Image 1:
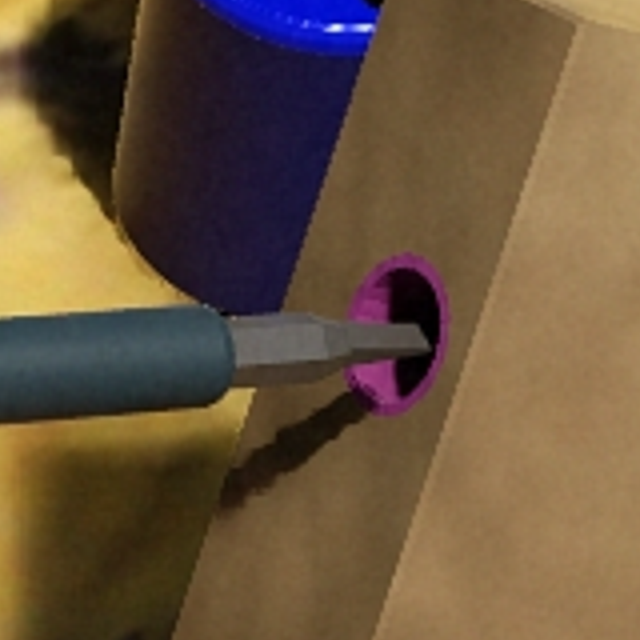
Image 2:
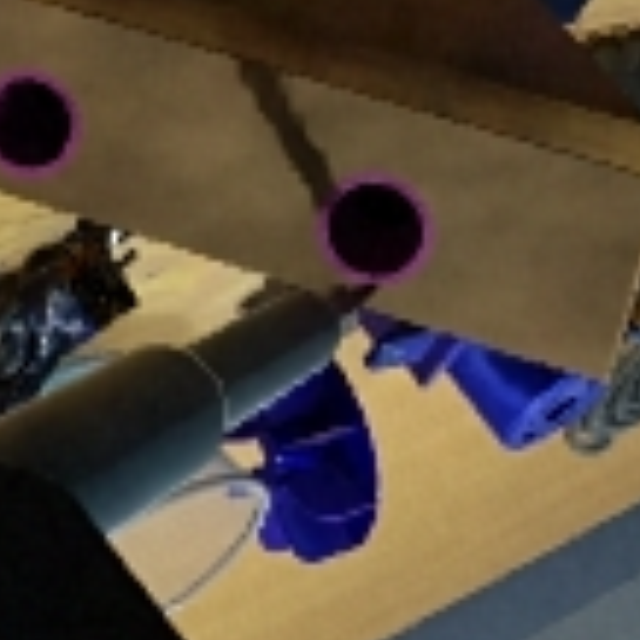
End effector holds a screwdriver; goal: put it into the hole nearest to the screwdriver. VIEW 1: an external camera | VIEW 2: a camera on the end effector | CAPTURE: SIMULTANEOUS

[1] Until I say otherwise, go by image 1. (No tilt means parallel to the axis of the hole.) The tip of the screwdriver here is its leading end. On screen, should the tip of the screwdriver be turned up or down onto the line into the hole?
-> down
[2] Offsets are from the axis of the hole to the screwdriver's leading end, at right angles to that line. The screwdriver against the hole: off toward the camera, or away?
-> toward the camera
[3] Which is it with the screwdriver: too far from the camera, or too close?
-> Too close to the camera, 6 mm.
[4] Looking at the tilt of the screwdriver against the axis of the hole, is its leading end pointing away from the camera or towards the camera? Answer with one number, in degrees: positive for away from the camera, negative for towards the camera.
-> -4
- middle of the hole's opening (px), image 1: [395, 335]
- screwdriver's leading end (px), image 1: [423, 338]
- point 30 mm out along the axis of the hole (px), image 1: [59, 264]
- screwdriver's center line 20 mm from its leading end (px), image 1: [179, 357]
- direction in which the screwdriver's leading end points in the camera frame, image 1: [0.84, -0.05, 0.54]
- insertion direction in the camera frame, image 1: [0.77, 0.17, 0.61]
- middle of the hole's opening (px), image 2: [374, 230]
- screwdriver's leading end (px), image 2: [370, 291]
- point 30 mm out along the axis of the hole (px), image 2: [339, 326]
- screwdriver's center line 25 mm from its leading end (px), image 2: [276, 346]
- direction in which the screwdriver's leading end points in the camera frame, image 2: [0.47, -0.03, 0.88]
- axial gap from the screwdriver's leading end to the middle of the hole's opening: 2 mm
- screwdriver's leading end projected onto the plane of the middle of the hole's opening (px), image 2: [372, 284]
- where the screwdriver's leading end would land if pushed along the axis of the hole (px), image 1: [446, 343]
